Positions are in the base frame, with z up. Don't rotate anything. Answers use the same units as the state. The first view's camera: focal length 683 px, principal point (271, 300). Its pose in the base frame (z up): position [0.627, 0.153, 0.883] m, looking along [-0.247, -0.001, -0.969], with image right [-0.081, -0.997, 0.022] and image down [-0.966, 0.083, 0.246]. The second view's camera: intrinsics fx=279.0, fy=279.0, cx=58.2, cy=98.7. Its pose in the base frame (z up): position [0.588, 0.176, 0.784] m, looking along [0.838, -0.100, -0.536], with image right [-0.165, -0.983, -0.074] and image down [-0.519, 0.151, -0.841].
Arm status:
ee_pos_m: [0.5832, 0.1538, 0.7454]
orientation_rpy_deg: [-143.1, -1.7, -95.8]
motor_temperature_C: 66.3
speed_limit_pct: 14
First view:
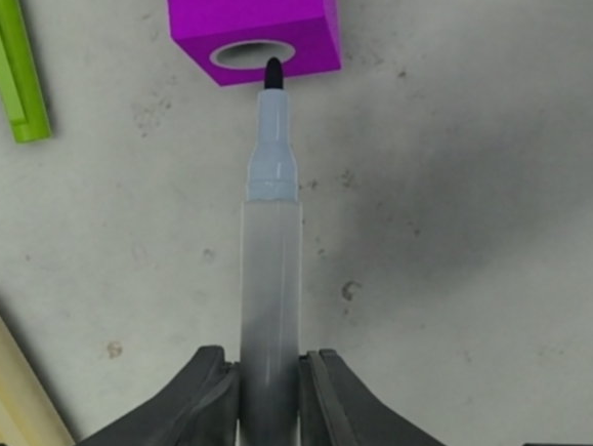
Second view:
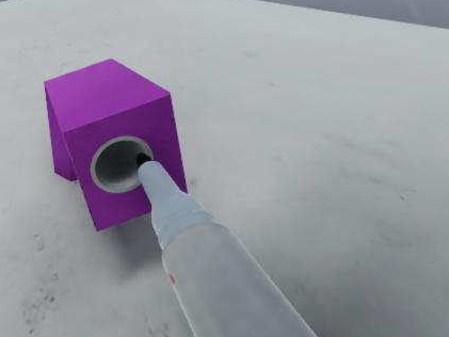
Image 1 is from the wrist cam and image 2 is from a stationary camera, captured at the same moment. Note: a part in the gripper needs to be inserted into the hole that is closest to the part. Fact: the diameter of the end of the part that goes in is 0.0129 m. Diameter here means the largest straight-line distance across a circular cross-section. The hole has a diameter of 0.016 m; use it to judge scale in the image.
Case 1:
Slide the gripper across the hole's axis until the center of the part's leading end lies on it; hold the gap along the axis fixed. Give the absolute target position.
[0.5824, 0.1584, 0.7419]
